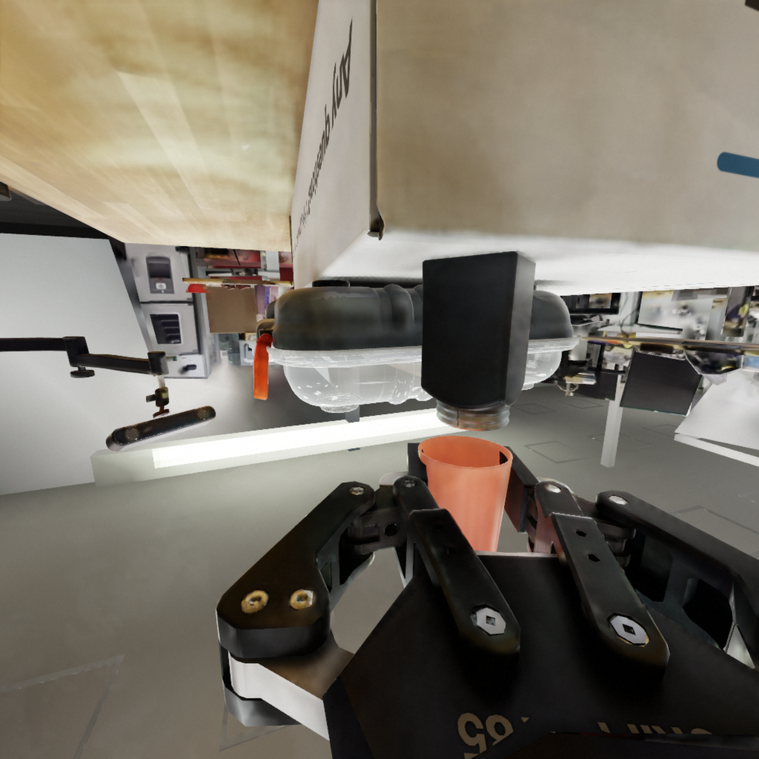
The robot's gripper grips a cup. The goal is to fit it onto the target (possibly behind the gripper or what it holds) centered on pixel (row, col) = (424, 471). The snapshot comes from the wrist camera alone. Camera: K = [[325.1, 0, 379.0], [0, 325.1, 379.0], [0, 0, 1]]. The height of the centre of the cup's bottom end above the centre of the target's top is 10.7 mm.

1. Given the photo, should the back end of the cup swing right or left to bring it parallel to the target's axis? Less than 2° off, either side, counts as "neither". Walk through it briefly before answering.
Leading end at (463, 448)
30 mm back along its center line: (461, 512)
If it were straight, that would be at (460, 509)
The difference has a component of 1.0 px right
At about 2.27 px/mm, that's 1.0 / 2.27 = 0.4 mm
Its back end leans asin(0.4 / 30) = 1° that way, so its leading end points left
Answer: neither

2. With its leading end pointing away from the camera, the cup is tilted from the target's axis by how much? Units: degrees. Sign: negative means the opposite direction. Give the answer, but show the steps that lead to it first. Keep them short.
Leading end at (463, 448)
30 mm back along its center line: (461, 512)
If it were straight, that would be at (460, 509)
The difference has a component of 2.7 px towards the camera
At about 1.25 px/mm, that's 2.7 / 1.25 = 2.2 mm
Its back end leans asin(2.2 / 30) = 4° that way, so its leading end points away from the camera
Answer: 4
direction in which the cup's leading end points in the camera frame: [0.00, -0.99, -0.13]
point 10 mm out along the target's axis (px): (470, 445)
